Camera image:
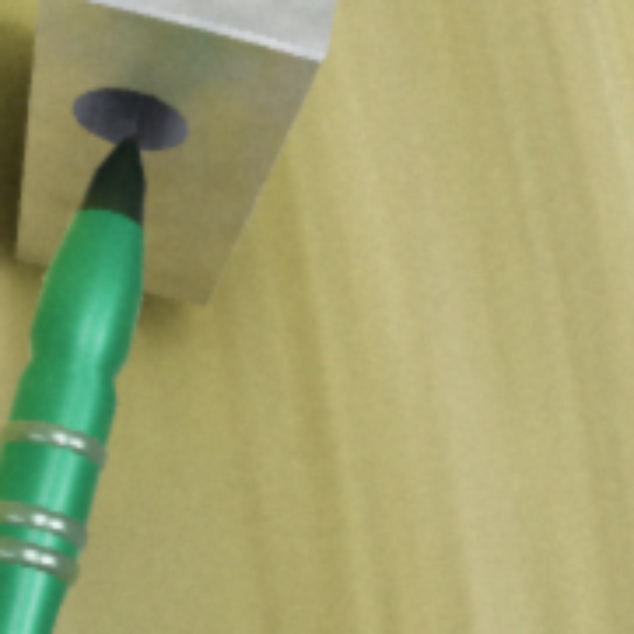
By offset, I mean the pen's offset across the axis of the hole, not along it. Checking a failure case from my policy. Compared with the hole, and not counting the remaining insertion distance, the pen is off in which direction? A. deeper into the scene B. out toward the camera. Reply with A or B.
A
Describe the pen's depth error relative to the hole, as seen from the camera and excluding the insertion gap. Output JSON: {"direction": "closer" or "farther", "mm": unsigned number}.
{"direction": "farther", "mm": 3.8}
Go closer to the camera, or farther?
Closer.
